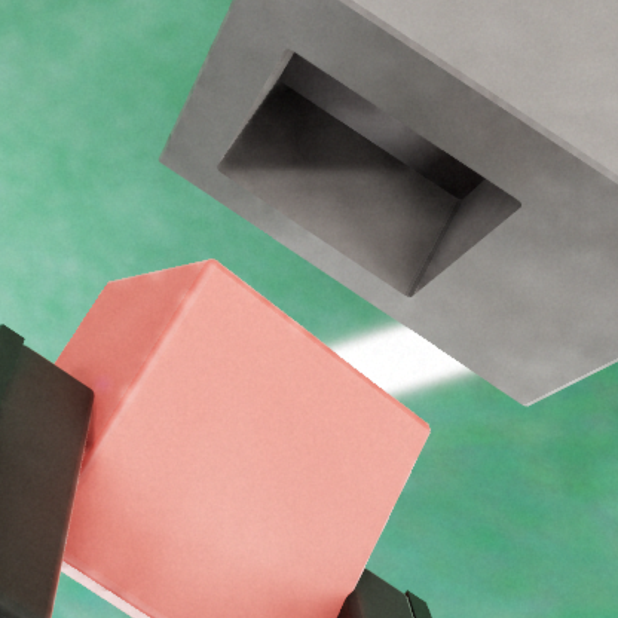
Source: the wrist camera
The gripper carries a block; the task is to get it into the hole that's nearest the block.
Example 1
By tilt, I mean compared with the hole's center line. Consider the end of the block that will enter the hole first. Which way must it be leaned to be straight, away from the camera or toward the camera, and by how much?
Away from the camera, 8°
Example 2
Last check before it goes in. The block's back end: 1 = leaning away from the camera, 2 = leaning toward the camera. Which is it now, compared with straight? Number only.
1
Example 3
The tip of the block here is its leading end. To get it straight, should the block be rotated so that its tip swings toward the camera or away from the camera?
Away from the camera
